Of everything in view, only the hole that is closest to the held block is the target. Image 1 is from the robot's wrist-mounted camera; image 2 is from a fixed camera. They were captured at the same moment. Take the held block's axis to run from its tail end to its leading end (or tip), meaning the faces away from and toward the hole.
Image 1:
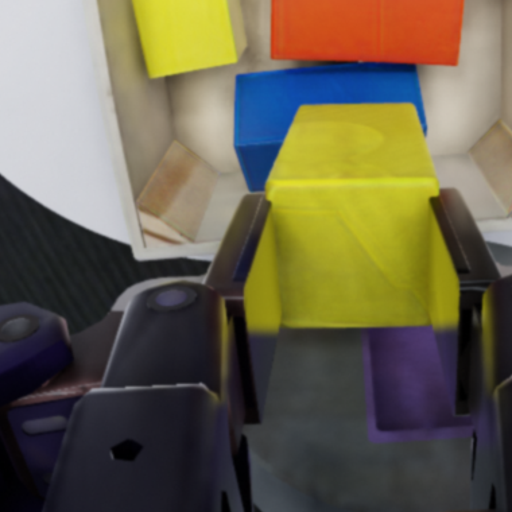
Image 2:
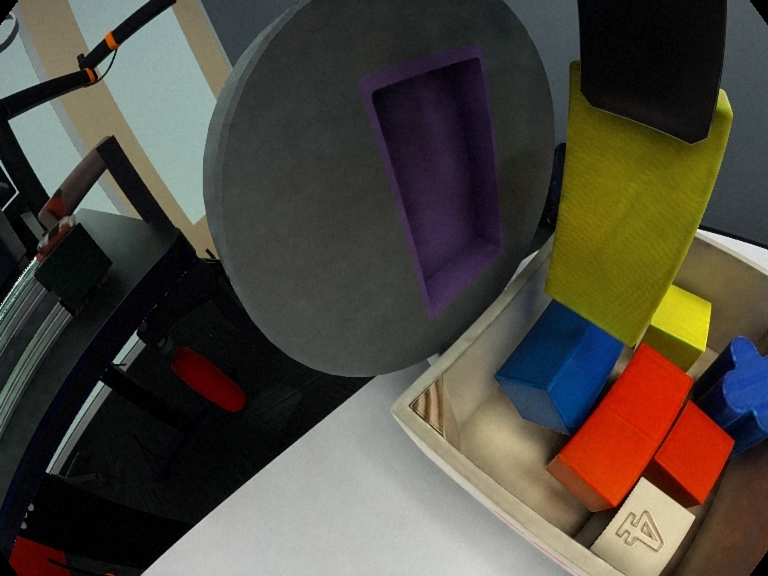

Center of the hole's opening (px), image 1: (435, 339)
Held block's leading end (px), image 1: (357, 259)
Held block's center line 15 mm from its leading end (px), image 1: (356, 196)
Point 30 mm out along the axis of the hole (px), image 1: (441, 232)
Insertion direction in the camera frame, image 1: [0.01, 0.89, 0.46]
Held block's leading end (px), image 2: (583, 176)
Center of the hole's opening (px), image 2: (456, 191)
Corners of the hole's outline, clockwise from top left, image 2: (369, 91), (479, 56), (500, 250), (431, 311)
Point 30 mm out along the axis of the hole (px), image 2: (563, 233)
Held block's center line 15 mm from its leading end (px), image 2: (639, 201)
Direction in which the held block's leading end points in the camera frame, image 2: [-0.61, -0.48, 0.63]
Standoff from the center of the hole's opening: 25.8 mm
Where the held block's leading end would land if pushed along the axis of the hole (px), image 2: (498, 152)
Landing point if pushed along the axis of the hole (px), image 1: (360, 351)
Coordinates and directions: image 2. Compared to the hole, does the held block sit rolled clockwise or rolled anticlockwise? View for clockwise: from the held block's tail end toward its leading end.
Clockwise
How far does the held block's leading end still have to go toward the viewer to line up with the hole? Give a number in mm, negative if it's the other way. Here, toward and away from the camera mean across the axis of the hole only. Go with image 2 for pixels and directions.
14.0
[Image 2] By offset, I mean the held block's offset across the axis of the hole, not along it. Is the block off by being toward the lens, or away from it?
Away from the lens, 14.0 mm.
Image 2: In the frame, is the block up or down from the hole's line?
It's up from the line in the frame.
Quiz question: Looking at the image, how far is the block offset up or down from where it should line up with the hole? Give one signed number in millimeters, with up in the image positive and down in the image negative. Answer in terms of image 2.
+13.5 mm
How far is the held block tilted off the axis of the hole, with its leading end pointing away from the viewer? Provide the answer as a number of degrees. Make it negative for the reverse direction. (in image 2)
-2
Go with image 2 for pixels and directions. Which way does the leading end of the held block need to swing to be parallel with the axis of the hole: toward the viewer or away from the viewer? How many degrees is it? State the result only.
2 degrees away
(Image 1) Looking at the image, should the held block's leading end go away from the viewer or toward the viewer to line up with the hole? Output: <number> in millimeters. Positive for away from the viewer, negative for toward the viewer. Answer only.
5.4
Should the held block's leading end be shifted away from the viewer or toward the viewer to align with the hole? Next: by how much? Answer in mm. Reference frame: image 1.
5.4 mm away
